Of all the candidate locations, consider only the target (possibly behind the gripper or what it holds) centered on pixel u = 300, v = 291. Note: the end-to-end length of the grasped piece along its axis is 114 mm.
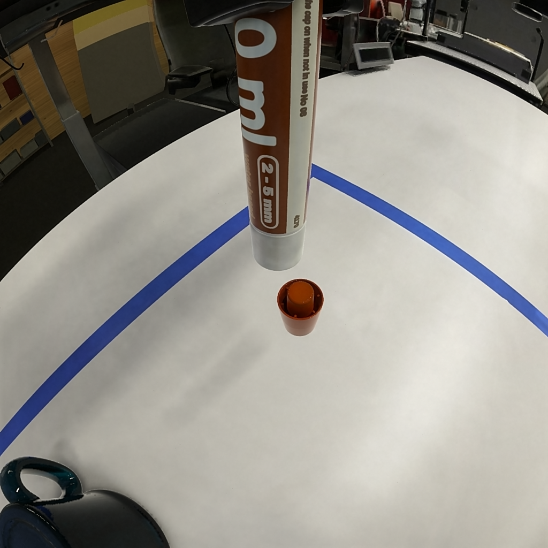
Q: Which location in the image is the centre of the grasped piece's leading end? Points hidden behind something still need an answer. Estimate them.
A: (277, 251)
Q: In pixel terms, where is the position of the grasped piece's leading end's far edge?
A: (277, 233)
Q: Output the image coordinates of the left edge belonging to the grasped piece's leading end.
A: (252, 251)
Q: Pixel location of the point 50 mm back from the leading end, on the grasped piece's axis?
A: (278, 110)
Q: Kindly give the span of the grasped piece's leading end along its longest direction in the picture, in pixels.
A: 50 px
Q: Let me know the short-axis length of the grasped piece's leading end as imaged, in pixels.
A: 38 px
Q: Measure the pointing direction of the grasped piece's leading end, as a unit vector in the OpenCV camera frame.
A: [0.01, 0.59, 0.81]
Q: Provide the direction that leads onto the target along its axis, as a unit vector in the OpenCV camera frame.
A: [0.07, 0.55, 0.83]
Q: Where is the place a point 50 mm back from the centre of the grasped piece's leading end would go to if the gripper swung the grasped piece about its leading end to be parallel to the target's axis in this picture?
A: (263, 114)
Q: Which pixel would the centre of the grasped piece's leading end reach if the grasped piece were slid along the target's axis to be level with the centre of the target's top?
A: (279, 271)
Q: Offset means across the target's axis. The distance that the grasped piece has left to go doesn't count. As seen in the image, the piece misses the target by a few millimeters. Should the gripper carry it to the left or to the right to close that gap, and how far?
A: To the right, 8 mm
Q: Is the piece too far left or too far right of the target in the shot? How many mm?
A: Left, 8 mm
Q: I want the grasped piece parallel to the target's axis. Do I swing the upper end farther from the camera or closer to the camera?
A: Closer
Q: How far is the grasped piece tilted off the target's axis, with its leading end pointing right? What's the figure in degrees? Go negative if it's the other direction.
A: -4
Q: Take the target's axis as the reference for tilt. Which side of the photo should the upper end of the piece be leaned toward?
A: The left.
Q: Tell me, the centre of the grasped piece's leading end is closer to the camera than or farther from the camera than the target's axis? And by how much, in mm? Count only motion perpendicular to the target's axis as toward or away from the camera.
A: Farther, 9 mm
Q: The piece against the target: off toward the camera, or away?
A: away
